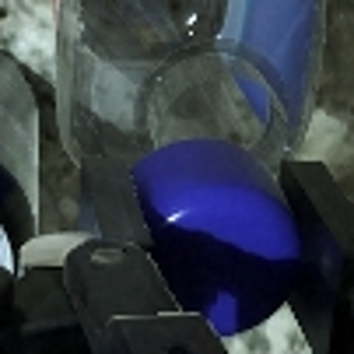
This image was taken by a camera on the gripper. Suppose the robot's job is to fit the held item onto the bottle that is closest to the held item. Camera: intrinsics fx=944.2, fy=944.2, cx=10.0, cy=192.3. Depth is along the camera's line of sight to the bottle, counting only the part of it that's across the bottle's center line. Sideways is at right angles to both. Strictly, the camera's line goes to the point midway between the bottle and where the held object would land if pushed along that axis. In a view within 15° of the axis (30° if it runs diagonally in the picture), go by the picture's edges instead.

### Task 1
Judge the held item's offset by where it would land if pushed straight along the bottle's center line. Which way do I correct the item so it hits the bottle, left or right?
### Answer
right

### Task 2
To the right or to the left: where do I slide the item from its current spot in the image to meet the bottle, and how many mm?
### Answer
To the right, 10.1 mm

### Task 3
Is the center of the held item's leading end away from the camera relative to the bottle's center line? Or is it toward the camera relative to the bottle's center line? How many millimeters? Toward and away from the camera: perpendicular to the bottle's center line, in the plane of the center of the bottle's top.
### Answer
6.1 mm away

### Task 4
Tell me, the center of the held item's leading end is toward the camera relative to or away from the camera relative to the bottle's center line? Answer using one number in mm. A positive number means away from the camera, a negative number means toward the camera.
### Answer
6.1

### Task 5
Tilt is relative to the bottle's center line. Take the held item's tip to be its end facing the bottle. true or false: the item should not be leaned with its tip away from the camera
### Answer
false

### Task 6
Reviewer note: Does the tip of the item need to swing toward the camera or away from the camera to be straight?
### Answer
The tip needs to swing 5° away from the camera.
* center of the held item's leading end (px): [193, 214]
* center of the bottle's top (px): [222, 139]
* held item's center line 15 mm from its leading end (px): [210, 258]
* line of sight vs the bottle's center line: 23°
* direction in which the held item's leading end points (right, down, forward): [-0.02, -0.48, 0.88]
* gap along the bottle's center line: 13.3 mm
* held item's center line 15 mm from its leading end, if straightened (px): [206, 252]
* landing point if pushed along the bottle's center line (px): [184, 185]
